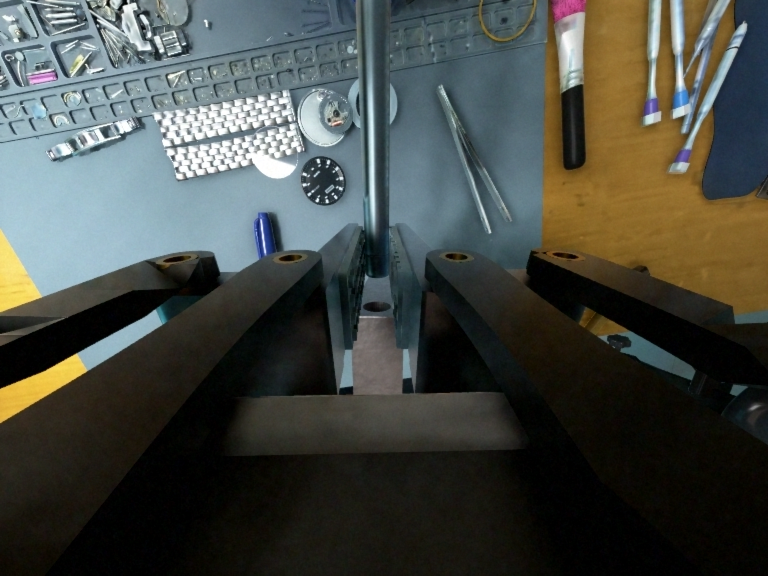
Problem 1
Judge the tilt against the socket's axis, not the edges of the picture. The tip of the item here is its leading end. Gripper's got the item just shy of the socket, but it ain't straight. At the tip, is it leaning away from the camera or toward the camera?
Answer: Away
